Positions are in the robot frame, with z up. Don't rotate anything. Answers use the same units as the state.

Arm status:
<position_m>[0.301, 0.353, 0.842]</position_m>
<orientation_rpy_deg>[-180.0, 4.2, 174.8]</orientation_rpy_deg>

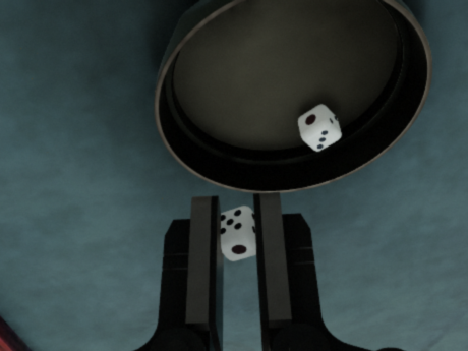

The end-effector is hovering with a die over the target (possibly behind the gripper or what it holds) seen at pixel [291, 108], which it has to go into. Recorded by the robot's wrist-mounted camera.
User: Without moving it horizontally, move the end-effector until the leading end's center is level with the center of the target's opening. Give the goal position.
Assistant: [0.301, 0.353, 0.808]
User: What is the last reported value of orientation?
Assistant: [-180.0, 4.2, 174.8]
